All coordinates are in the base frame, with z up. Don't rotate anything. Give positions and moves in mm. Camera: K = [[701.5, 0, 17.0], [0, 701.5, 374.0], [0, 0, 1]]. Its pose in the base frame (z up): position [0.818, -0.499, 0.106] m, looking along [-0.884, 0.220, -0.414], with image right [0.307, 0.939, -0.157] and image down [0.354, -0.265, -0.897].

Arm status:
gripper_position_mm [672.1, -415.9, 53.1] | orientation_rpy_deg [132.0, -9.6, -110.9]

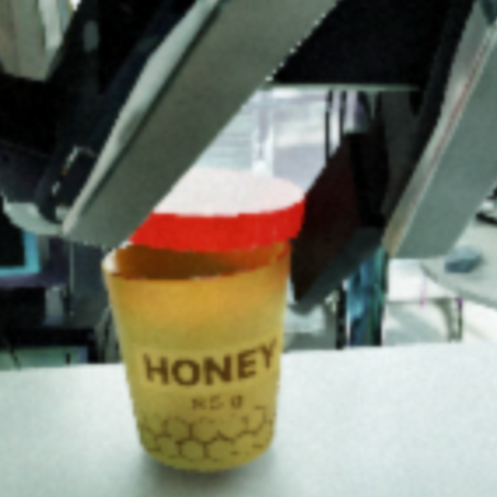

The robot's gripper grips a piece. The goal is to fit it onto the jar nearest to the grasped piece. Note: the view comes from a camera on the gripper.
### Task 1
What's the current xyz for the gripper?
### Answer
[672.1, -415.9, 53.1]
